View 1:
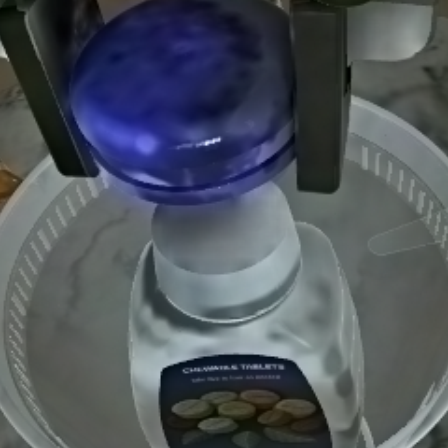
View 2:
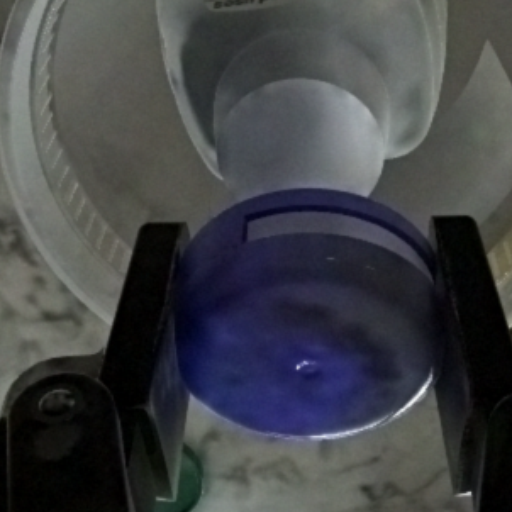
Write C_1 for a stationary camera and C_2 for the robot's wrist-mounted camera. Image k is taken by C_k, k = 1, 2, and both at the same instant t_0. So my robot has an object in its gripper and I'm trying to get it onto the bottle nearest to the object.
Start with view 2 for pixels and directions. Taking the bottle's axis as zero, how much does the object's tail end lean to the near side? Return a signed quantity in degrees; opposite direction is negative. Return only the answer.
-6
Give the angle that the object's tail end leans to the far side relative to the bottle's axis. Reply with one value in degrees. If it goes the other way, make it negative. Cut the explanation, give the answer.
+6
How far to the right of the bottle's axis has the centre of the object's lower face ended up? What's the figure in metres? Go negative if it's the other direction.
+0.002
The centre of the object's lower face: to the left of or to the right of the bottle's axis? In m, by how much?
Right, 0.002 m
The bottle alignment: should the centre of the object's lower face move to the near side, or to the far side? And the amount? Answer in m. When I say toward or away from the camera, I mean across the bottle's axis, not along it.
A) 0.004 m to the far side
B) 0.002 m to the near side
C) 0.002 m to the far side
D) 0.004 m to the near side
D
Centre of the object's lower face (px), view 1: [199, 115]
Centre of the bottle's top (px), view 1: [219, 217]
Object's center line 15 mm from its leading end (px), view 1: [183, 51]
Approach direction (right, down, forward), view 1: [0.14, 0.52, 0.84]
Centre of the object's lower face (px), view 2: [309, 291]
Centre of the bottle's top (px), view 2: [300, 157]
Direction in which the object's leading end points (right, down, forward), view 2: [0.00, -0.71, 0.70]
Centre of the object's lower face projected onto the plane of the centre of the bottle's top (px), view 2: [310, 177]
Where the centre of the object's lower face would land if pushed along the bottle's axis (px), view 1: [223, 233]
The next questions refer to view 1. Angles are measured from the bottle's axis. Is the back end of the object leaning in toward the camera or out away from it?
toward
